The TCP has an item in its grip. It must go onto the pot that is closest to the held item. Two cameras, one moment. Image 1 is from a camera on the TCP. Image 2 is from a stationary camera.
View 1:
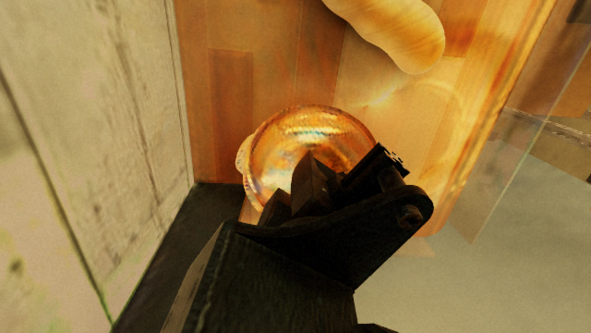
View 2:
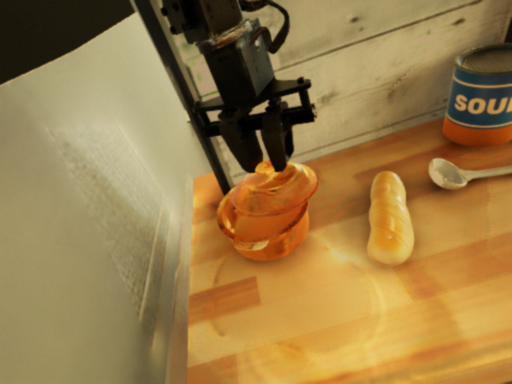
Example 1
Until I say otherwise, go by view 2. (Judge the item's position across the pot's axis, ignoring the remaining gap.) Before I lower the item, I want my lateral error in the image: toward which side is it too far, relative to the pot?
The right.
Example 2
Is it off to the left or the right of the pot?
right
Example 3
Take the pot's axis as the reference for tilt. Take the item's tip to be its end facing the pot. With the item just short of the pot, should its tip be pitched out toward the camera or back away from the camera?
Back away from the camera
